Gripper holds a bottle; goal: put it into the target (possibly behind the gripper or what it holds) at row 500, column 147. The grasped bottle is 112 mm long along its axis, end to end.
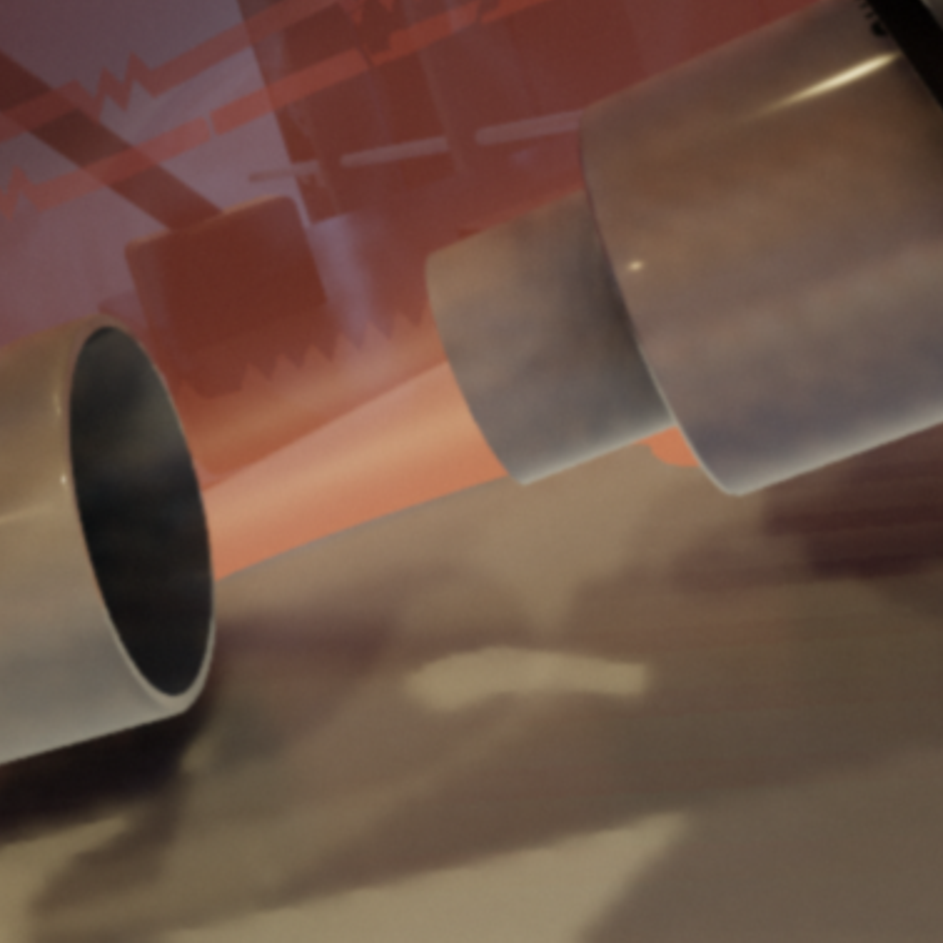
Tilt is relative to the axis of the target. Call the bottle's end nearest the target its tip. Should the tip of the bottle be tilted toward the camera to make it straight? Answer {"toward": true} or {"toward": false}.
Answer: {"toward": true}

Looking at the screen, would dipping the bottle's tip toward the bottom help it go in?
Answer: No

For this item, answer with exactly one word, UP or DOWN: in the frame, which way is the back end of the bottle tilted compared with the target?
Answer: UP

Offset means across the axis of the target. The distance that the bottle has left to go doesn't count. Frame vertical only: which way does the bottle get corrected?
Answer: Toward the bottom

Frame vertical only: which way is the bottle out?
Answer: Toward the top

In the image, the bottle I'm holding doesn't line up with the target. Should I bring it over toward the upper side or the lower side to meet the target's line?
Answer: lower
